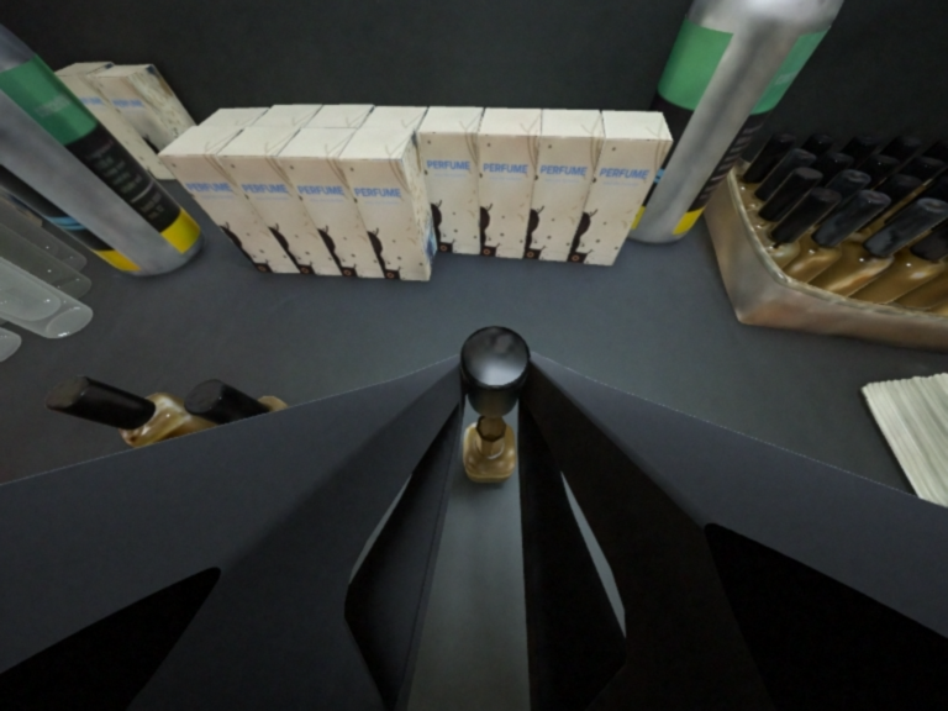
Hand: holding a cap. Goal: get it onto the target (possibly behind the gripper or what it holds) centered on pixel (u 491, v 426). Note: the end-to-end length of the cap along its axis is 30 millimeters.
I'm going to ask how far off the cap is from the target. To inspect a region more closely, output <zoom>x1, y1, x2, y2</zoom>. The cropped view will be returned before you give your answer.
<zoom>400, 300, 570, 470</zoom>
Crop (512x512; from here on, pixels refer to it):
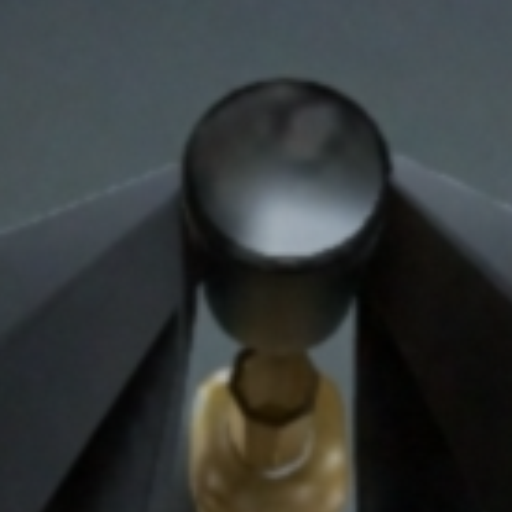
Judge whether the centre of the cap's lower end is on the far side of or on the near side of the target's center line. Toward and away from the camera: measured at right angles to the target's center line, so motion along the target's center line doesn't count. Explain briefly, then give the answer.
Leading end at (278, 281), target at (274, 381)
Gap along the axis ≈ 23.9 mm
Pushed straight on, it lands at (273, 356)
Its miss has a component of 25.3 px to the far side
Scale that way ≈ 7.67 px/mm
Offset = 25.3 / 7.67 = 3.3 mm
So: far side
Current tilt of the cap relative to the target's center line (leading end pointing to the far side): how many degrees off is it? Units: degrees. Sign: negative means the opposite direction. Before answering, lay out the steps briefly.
Leading end at (278, 281)
20 mm back along its center line: (283, 213)
If it were straight, that would be at (285, 186)
The difference has a component of 25.8 px to the near side
At about 10.47 px/mm, that's 25.8 / 10.47 = 2.5 mm
Its back end leans asin(2.5 / 20) = 7° that way, so its leading end points to the far side
So: +7
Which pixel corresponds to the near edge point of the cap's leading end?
(273, 357)
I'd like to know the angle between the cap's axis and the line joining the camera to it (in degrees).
16 deg
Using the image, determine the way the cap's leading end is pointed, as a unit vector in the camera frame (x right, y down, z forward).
[0.04, 0.41, 0.91]
